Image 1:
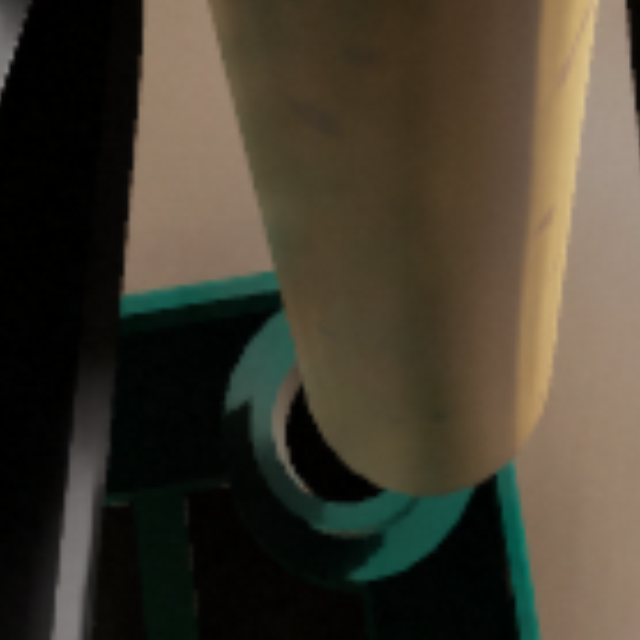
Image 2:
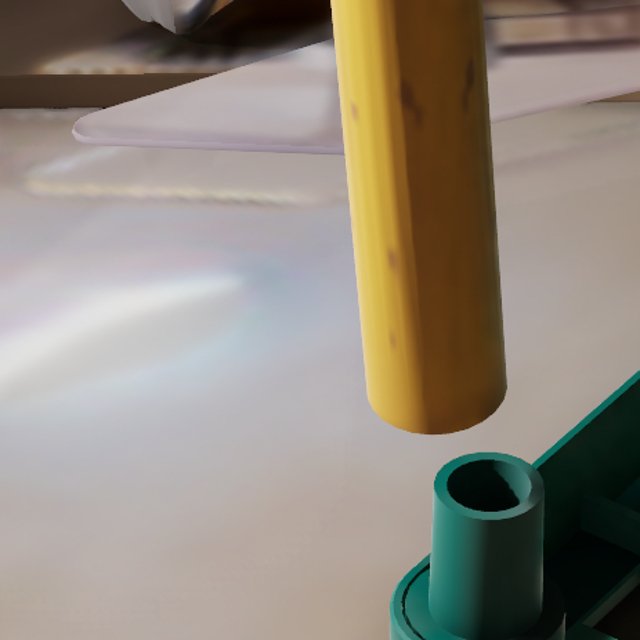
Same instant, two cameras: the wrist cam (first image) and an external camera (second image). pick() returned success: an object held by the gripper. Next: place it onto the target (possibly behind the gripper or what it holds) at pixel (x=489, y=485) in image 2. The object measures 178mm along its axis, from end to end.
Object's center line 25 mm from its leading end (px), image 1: (421, 288)
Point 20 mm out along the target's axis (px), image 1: (338, 410)
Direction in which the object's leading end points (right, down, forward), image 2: [0.02, 0.72, 0.69]
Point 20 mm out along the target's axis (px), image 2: (492, 372)
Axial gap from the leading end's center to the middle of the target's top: 16.0 mm
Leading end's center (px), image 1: (425, 354)
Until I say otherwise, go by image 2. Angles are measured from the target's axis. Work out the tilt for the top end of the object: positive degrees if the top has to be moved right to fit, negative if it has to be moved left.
+4°
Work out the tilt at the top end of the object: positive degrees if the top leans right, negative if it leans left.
-4°
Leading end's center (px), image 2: (437, 387)
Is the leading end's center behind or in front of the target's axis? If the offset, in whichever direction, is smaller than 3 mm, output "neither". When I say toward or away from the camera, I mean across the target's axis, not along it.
neither
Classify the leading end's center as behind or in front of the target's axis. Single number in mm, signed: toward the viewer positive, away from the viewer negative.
-1.5
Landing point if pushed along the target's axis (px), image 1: (425, 365)
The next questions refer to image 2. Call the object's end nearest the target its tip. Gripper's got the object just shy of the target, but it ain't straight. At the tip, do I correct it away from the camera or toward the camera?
Toward
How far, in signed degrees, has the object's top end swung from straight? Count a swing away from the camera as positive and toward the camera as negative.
-5°
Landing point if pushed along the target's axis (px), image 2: (435, 477)
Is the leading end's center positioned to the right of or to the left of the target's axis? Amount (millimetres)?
7.6 mm left
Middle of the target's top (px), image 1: (345, 420)
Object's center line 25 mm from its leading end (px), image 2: (426, 250)
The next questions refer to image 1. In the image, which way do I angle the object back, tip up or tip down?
Tip up
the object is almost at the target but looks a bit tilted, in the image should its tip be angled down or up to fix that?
its tip should be angled up.
